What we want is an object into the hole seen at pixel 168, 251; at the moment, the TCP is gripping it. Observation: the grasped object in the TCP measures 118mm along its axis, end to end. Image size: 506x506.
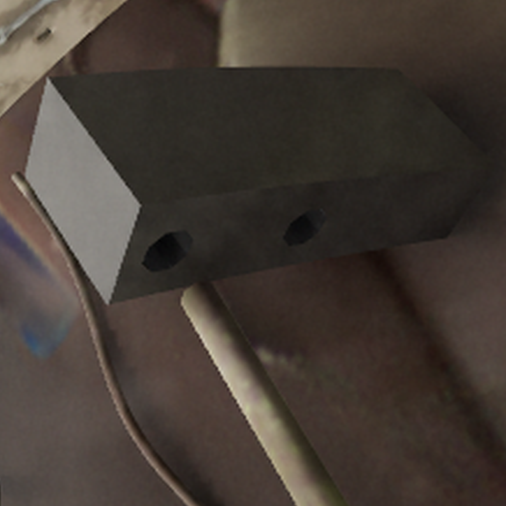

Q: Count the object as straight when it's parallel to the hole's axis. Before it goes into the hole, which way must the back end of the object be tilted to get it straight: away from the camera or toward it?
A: The back end must be tilted 10° away from the camera.
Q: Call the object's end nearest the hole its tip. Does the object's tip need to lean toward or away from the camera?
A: It needs to lean toward the camera.
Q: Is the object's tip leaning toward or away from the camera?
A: It's leaning away from the camera.
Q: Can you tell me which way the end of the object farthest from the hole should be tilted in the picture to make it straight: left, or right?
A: Right
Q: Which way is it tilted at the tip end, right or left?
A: right
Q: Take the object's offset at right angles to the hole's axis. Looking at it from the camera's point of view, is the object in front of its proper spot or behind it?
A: behind
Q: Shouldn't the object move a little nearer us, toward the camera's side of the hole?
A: Yes
